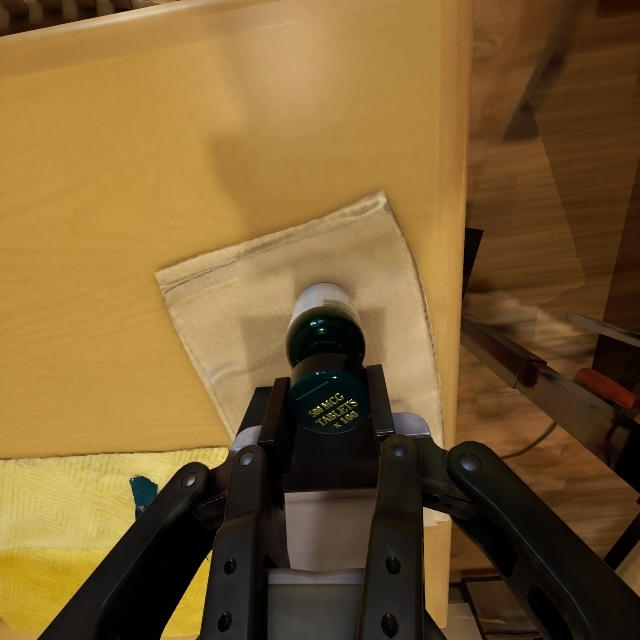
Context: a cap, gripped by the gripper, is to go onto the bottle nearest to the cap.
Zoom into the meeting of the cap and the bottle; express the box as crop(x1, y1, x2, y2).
crop(260, 320, 380, 440)
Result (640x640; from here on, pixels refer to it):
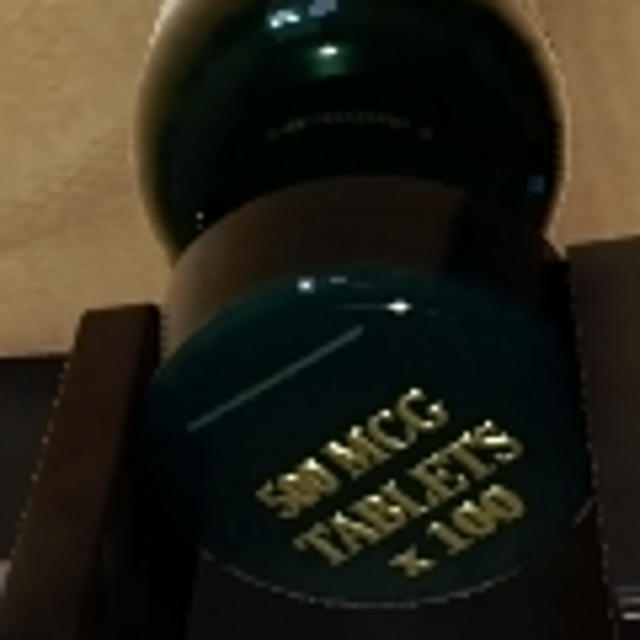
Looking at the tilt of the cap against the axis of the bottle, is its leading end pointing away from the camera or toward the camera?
Toward
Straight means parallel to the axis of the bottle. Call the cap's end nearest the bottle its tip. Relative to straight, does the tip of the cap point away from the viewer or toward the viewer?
toward
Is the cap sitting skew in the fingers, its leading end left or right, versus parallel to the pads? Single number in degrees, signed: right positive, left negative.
-2
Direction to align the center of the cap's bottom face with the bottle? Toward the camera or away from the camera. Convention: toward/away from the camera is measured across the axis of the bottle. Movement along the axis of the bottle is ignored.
Toward
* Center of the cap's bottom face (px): (371, 342)
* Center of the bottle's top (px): (351, 265)
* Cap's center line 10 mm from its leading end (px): (372, 426)
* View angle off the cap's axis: 44°
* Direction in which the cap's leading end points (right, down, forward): [0.02, -0.51, 0.86]
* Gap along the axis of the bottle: 8.0 mm
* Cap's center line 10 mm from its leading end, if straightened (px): (373, 408)
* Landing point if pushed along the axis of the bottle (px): (369, 297)
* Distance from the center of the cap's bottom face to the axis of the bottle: 4.0 mm
